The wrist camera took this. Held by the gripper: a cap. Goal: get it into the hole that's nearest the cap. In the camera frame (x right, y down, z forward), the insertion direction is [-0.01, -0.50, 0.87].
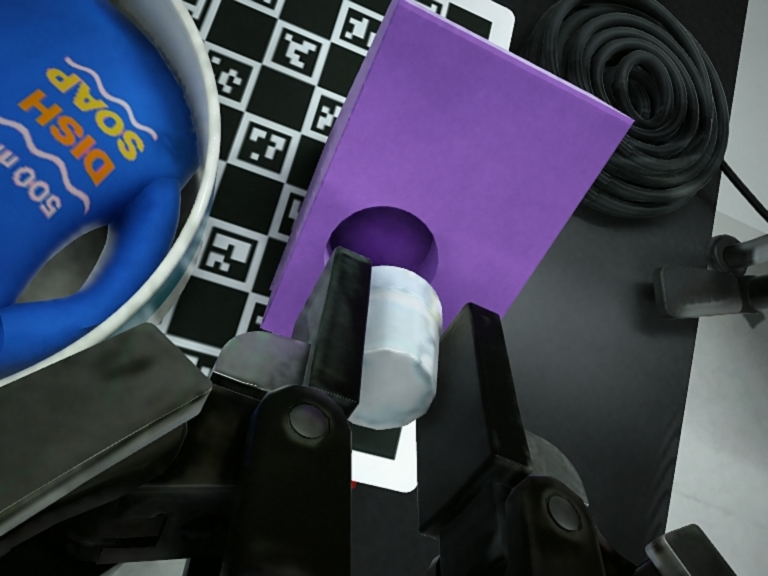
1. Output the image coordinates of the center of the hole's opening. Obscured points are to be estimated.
(381, 260)
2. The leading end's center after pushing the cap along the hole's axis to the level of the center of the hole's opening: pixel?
(382, 273)
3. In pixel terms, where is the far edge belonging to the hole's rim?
(382, 309)
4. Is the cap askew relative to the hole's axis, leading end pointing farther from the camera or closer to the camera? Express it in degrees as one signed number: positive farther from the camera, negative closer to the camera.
-1.2
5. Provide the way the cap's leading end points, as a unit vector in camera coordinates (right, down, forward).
[0.00, -0.51, 0.86]
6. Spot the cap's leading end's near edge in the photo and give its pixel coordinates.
(382, 263)
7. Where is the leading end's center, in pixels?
(383, 315)
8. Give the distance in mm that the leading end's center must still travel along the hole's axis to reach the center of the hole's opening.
19.0 mm
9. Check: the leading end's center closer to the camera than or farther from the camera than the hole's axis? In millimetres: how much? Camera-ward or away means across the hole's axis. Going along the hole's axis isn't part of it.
3.5 mm farther
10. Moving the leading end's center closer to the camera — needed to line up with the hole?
Yes
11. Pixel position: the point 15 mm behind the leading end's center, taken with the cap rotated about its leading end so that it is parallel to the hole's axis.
(383, 358)
